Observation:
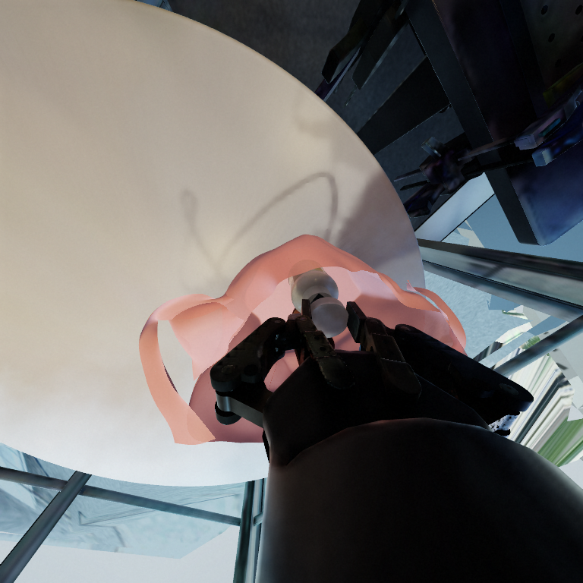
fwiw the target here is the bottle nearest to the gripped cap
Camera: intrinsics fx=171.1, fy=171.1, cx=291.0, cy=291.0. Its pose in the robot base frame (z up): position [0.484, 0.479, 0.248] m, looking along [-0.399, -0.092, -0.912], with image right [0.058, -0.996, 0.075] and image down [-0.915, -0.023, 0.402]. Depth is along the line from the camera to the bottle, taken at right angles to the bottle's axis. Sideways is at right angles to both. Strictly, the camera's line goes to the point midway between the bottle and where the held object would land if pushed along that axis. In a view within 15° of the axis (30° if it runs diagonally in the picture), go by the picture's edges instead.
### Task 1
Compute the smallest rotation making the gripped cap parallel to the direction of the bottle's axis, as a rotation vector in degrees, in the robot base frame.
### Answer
[2, 1, 0]
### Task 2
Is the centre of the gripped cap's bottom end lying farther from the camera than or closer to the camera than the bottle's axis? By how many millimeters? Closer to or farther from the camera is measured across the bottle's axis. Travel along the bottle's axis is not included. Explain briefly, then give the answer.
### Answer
Leading end at [325, 314], bottle at [320, 306]
Gap along the axis ≈ 8.3 mm
Pushed straight on, it lands at [323, 310]
Its miss has a component of 5.3 px farther from the camera
Scale that way ≈ 0.83 px/mm
Offset = 5.3 / 0.83 = 6.4 mm
Final answer: farther, 6.4 mm
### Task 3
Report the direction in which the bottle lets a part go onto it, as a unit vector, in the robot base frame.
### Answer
[0.00, 0.00, -1.00]
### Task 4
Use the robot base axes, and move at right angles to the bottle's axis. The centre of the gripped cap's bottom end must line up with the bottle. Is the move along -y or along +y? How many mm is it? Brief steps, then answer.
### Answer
Move right ≈ -1.5 mm, along [0.49, -0.87, 0.00]
Move farther from the camera ≈ -6.4 mm, along [-0.87, -0.49, 0.00]
y: -1.5 × -0.87 + -6.4 × -0.49 = 4.4 mm
Final answer: +y, 4.4 mm
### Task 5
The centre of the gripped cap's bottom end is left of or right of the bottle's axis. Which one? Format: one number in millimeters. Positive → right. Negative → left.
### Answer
1.5
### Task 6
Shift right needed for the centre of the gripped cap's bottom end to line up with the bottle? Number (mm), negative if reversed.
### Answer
-1.5
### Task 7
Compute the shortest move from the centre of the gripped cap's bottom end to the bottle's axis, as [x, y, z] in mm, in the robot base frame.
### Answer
[4.8, 4.4, 0.0]
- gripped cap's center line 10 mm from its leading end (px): [327, 320]
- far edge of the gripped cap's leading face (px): [332, 328]
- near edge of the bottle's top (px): [314, 294]
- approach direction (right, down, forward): [-0.07, -0.40, 0.91]
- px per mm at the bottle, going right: 1.0
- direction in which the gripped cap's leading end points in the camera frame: [-0.03, -0.42, 0.91]
